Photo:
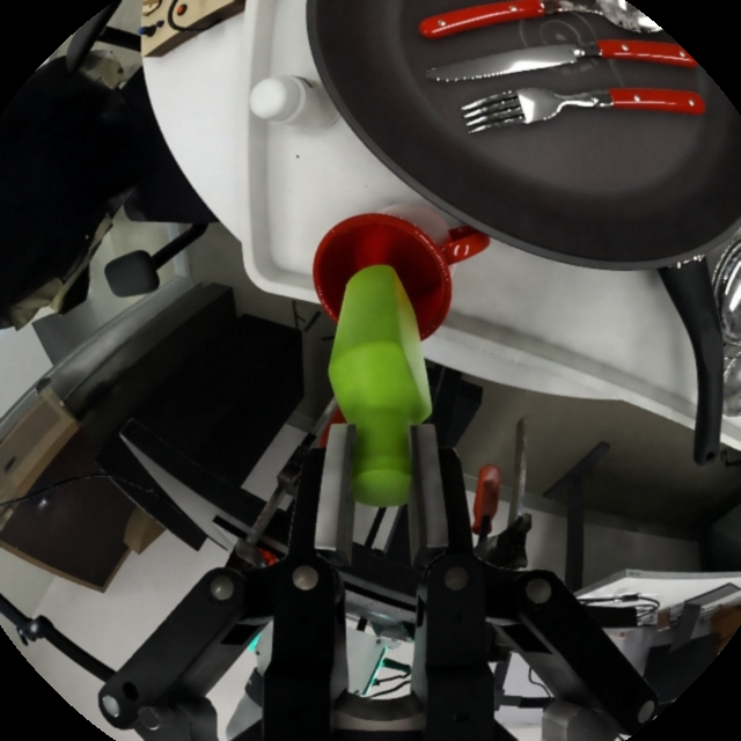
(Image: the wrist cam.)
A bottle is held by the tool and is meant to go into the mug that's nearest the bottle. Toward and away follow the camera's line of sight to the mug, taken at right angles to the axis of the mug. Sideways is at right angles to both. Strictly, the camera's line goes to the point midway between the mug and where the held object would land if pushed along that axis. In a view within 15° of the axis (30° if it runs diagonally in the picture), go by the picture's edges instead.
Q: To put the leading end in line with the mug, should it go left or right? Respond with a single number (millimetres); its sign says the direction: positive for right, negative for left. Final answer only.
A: -7.3
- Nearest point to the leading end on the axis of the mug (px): [368, 297]
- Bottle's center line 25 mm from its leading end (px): [382, 322]
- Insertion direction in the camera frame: [0.34, -0.61, 0.72]
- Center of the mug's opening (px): [376, 287]
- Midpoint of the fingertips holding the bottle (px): [383, 440]
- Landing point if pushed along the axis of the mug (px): [389, 290]
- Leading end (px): [382, 300]

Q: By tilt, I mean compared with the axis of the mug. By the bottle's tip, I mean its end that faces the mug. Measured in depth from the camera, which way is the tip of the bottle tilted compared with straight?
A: Away from the camera
